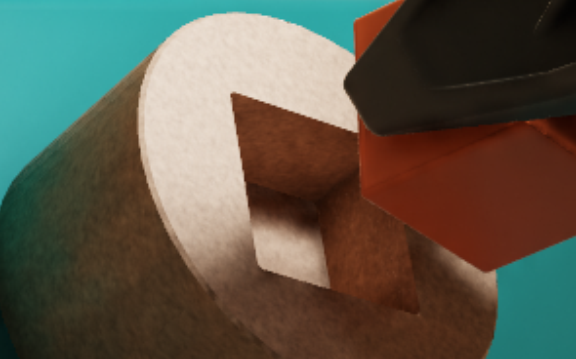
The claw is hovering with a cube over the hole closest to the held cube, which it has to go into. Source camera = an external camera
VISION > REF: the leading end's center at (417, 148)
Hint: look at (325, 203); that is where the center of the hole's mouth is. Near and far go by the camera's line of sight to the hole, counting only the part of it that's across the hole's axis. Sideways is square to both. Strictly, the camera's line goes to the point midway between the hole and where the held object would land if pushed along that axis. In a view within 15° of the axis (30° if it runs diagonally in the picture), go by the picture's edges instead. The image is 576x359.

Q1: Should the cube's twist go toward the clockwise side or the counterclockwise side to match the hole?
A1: counterclockwise
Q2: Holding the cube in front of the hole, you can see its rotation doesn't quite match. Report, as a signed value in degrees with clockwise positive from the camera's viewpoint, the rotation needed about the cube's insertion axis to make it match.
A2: -3.2 degrees
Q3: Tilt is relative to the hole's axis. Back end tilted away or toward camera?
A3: away
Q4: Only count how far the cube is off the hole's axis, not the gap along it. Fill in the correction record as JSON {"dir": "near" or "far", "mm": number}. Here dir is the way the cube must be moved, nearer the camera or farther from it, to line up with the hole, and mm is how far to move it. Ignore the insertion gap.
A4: {"dir": "near", "mm": 4.8}
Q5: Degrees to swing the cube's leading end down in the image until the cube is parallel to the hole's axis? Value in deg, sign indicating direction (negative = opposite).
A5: +13.2
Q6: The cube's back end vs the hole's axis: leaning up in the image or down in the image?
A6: Down
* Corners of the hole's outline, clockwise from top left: (229, 90), (388, 143), (421, 316), (258, 267)
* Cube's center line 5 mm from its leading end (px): (445, 135)
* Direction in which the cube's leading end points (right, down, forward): [-0.77, 0.37, 0.53]
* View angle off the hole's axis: 52.8°
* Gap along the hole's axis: 15.5 mm
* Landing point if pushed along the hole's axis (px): (350, 202)
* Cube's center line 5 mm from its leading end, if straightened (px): (439, 130)
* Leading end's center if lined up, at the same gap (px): (392, 148)
